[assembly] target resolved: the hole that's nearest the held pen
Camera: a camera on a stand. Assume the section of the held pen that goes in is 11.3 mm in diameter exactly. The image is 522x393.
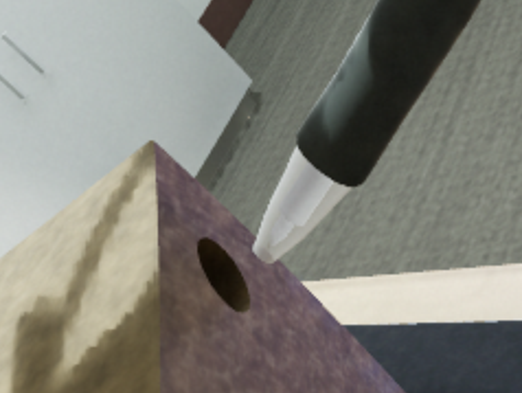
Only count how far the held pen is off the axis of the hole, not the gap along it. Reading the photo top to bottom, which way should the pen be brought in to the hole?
Toward the top
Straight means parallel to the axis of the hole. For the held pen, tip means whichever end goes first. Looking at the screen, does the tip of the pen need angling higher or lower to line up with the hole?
Higher
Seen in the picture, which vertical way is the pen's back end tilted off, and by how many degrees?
Up, 18.5°
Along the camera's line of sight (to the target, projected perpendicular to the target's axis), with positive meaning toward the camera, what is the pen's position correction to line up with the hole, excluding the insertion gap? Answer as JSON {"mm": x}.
{"mm": -1.5}
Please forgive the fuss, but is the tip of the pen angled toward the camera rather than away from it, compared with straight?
No
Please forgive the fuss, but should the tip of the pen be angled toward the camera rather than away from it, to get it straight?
Yes
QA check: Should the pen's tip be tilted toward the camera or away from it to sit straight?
The tip should be tilted 7.4° toward the camera.
